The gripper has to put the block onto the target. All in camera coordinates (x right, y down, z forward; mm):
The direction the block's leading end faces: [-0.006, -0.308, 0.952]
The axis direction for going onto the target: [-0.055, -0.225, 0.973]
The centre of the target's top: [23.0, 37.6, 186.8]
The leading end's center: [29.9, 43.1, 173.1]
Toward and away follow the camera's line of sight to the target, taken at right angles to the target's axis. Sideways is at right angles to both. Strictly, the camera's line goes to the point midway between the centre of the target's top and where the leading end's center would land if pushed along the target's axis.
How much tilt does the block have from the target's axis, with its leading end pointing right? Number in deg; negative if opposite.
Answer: 5

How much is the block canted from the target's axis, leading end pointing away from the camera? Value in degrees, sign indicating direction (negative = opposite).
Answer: -3

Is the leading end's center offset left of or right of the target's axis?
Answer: right

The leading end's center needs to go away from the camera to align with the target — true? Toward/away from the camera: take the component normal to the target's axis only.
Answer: no
